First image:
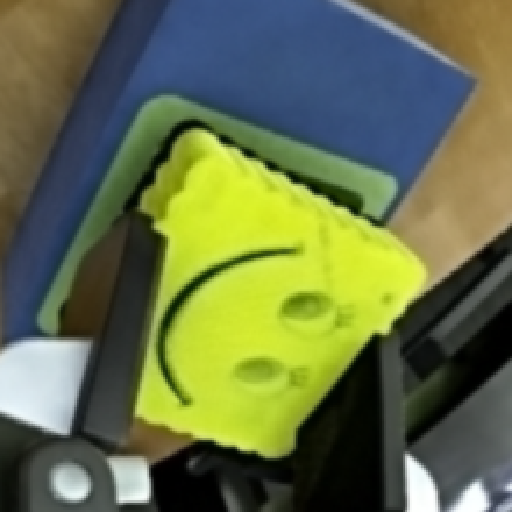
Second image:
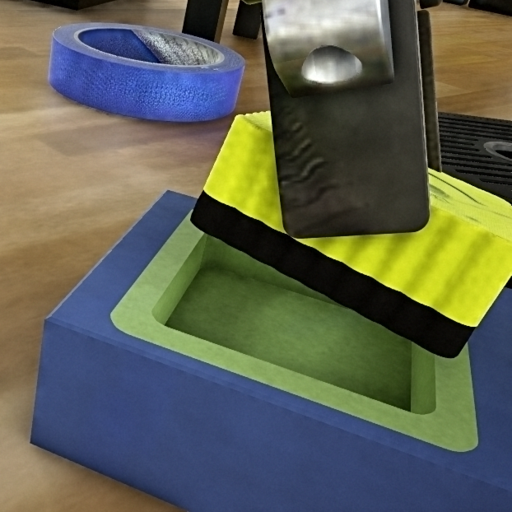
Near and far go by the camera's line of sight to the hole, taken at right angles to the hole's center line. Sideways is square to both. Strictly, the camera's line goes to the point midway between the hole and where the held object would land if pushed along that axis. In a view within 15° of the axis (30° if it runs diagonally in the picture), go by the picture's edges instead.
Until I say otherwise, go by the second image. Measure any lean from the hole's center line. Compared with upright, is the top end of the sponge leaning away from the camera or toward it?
away

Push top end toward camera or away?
toward

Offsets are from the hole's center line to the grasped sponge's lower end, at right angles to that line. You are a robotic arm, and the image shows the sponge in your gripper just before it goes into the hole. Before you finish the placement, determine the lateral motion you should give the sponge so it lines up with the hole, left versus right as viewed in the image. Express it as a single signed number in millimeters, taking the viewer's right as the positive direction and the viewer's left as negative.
-3 mm

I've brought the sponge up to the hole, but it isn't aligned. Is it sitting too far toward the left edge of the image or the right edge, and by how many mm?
The right edge, 3 mm

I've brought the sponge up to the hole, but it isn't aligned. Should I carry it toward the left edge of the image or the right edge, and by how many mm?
The left edge, 3 mm

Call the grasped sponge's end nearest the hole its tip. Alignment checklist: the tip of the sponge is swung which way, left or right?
left

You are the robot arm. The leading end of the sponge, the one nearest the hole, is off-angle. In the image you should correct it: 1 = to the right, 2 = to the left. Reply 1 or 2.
1

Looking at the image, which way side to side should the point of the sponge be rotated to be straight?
Right

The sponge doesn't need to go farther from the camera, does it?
No, it doesn't.
